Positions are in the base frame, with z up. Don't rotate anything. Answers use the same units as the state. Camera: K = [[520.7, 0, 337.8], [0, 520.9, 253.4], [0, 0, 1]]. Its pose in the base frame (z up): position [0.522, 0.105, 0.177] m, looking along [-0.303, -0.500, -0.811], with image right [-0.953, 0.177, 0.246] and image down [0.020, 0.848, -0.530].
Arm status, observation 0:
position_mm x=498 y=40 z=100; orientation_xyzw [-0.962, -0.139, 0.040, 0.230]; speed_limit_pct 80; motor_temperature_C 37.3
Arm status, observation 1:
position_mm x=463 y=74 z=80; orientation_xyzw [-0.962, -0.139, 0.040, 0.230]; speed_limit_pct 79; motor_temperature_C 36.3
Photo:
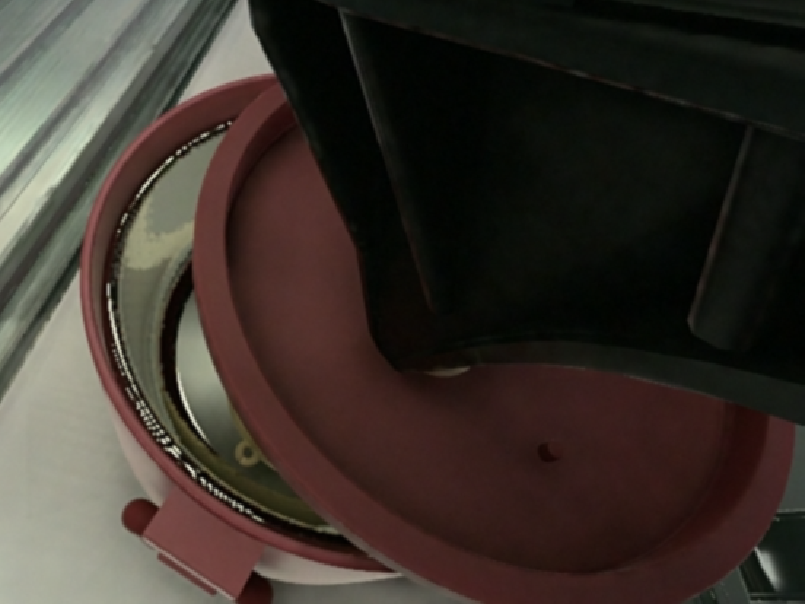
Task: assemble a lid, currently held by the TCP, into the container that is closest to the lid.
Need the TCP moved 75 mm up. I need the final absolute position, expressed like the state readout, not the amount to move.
x=463 y=74 z=155
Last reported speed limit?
79%
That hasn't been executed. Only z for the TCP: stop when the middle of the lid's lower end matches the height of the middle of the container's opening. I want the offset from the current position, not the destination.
x=0 y=0 z=-4
